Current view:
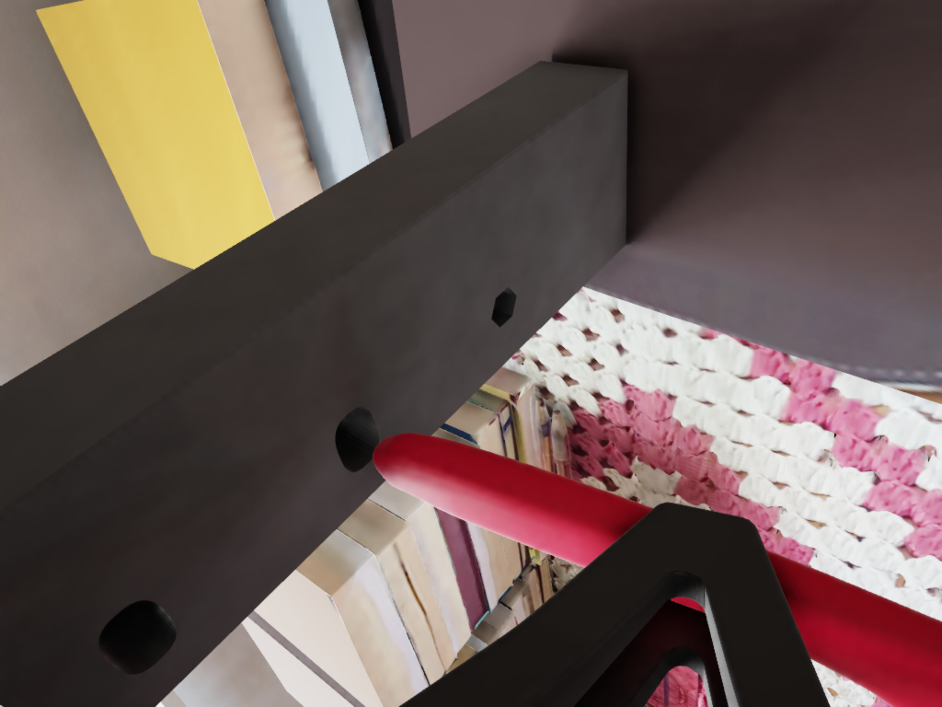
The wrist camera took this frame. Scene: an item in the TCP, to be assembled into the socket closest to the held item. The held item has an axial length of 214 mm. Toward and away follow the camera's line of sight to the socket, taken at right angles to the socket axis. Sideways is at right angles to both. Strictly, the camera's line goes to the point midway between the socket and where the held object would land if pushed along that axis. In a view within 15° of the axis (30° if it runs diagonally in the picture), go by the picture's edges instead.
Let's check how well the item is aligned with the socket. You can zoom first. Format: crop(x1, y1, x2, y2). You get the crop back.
crop(290, 260, 700, 670)
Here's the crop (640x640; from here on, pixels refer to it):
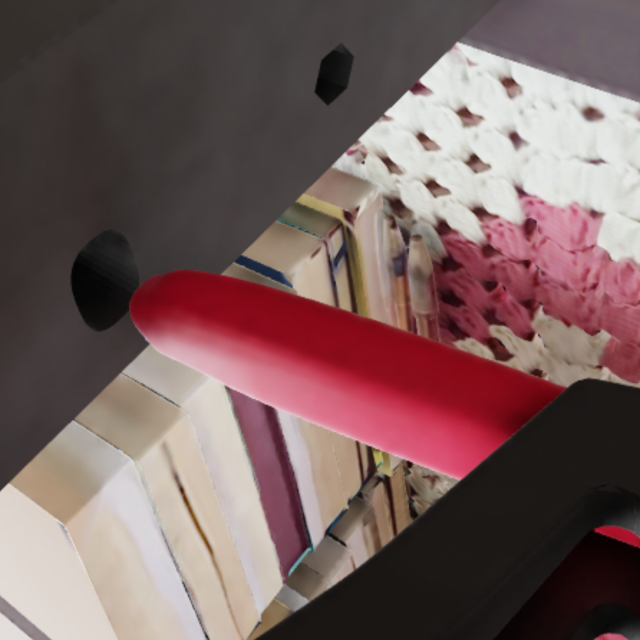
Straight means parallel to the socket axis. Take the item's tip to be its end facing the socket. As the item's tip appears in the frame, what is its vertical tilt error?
Tip tilted down
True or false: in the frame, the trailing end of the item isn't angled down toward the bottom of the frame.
True
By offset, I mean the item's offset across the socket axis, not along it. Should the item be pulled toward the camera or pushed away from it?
pushed
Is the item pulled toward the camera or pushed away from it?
pulled
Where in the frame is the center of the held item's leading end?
(140, 298)
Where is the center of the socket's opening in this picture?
(106, 281)
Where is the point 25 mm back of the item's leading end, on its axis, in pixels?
(285, 354)
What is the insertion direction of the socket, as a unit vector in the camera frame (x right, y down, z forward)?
[-0.77, -0.33, 0.55]
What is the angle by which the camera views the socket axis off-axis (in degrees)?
51.6
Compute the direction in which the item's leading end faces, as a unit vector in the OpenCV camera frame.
[-0.81, -0.20, 0.55]
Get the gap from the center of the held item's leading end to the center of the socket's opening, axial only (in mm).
9.6
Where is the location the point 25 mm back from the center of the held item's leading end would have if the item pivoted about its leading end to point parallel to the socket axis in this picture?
(278, 378)
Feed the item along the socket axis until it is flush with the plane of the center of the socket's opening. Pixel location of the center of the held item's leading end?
(94, 271)
